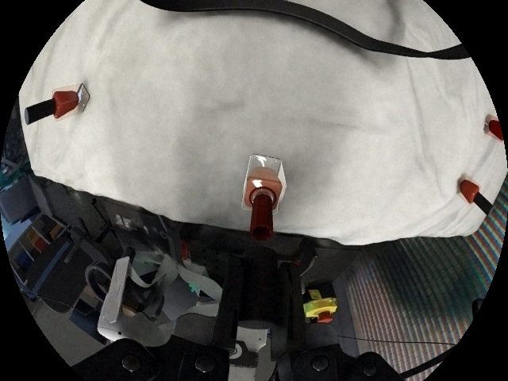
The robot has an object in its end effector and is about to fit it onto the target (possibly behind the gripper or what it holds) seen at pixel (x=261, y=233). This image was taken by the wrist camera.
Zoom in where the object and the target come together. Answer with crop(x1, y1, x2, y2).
crop(180, 200, 330, 350)
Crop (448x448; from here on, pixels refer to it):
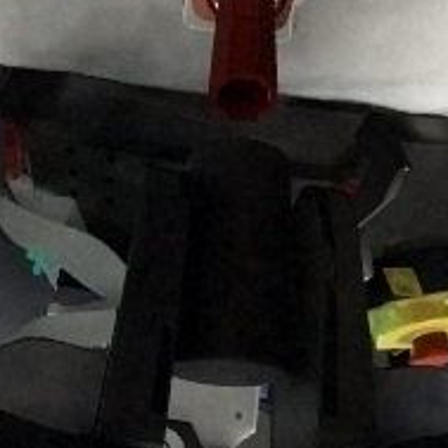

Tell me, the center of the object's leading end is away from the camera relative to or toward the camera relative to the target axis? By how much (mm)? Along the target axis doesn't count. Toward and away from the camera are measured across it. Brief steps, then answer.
Leading end at (239, 168), target at (242, 98)
Gap along the axis ≈ 11.9 mm
Pushed straight on, it lands at (241, 115)
Its miss has a component of 17.0 px away from the camera
Scale that way ≈ 3.85 px/mm
Offset = 17.0 / 3.85 = 4.4 mm
Final answer: away, 4.4 mm

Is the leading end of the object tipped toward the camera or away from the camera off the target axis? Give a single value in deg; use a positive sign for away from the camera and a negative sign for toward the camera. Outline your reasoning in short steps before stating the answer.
Leading end at (239, 168)
30 mm back along its center line: (227, 343)
If it were straight, that would be at (230, 342)
The difference has a component of 1.0 px away from the camera
At about 2.14 px/mm, that's 1.0 / 2.14 = 0.5 mm
Its tail end leans asin(0.5 / 30) = 1° that way, so its leading end points toward the camera
Final answer: -1

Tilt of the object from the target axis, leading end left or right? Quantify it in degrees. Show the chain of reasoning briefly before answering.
Leading end at (239, 168)
30 mm back along its center line: (227, 343)
If it were straight, that would be at (230, 342)
The difference has a component of 3.0 px left
At about 7.72 px/mm, that's 3.0 / 7.72 = 0.4 mm
Its tail end leans asin(0.4 / 30) = 1° that way, so its leading end points right
Final answer: right, 1°
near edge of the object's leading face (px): (240, 136)
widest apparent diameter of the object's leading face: 103 px
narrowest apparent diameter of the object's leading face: 59 px
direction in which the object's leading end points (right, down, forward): [0.07, -0.54, 0.84]
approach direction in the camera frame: [0.06, -0.53, 0.85]
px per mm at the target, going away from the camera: 4.0
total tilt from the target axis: 1°
